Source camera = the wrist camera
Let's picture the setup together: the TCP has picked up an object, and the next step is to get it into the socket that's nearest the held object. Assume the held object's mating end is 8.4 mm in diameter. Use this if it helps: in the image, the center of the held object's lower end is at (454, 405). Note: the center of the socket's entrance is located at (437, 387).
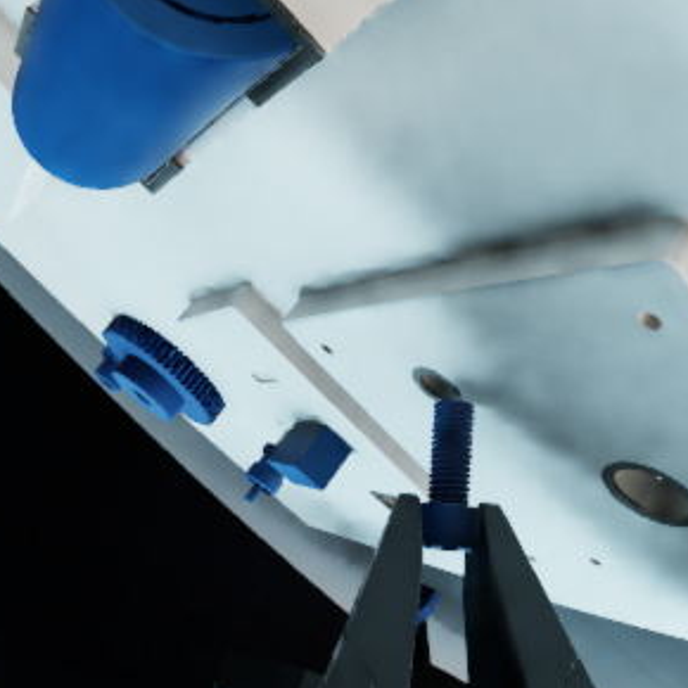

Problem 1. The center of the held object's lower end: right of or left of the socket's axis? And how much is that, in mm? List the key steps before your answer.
Leading end at (454, 405), socket at (437, 387)
Gap along the axis ≈ 4.0 mm
Pushed straight in, it lands at (464, 390)
Its miss has a component of 24.0 px right
Scale that way ≈ 4.89 px/mm
Offset = 24.0 / 4.89 = 4.9 mm
Final answer: 4.9 mm right

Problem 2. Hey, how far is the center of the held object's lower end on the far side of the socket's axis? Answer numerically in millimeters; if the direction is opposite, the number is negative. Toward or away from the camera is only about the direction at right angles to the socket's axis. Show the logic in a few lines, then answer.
Leading end at (454, 405), socket at (437, 387)
Gap along the axis ≈ 4.0 mm
Pushed straight in, it lands at (464, 390)
Its miss has a component of 13.6 px closer to the camera
Scale that way ≈ 2.01 px/mm
Offset = 13.6 / 2.01 = 6.8 mm
Final answer: -6.8

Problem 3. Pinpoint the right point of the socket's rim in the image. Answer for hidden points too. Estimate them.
(455, 399)

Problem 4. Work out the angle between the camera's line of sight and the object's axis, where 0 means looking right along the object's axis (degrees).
76
